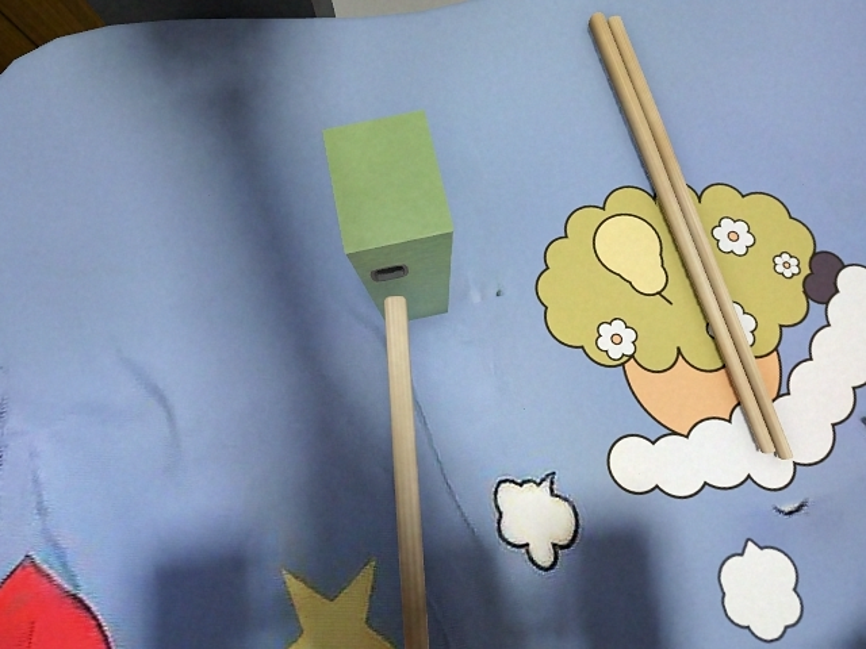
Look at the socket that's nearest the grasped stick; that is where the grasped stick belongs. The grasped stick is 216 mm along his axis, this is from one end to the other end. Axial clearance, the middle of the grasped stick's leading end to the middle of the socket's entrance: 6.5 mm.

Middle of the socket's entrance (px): (389, 273)
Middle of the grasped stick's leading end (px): (395, 298)
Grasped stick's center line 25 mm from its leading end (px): (400, 385)
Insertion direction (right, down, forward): [-0.21, -0.95, 0.22]
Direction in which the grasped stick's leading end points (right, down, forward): [-0.07, -0.99, 0.16]
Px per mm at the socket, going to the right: 3.5
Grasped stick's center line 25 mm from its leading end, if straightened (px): (412, 382)
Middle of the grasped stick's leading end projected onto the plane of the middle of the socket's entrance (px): (391, 277)
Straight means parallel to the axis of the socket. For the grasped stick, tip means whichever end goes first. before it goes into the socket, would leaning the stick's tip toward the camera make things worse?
yes
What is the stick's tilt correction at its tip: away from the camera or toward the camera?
The tip needs 4° away from the camera.
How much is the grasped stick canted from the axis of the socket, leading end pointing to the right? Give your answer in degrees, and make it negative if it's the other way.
8
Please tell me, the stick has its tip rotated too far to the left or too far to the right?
Too far to the right.
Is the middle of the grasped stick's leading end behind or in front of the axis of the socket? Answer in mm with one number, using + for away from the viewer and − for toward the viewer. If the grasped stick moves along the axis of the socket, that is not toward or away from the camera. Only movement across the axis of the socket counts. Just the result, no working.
3.4
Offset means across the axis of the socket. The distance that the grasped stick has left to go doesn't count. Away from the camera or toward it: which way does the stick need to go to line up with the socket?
toward
